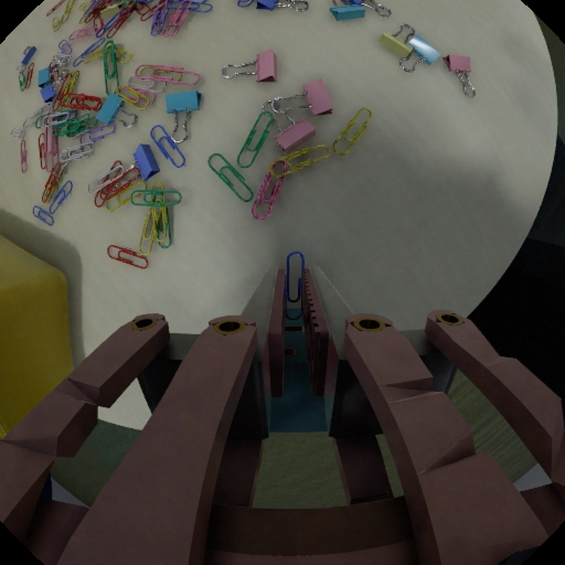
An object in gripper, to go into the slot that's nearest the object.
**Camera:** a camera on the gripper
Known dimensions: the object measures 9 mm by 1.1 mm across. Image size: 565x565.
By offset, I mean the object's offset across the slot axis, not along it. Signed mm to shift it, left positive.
2.3 mm

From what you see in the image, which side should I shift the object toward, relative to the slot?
The left

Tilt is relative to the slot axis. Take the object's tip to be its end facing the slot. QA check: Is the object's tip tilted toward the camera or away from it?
The tip is tilted 10° away from the camera.
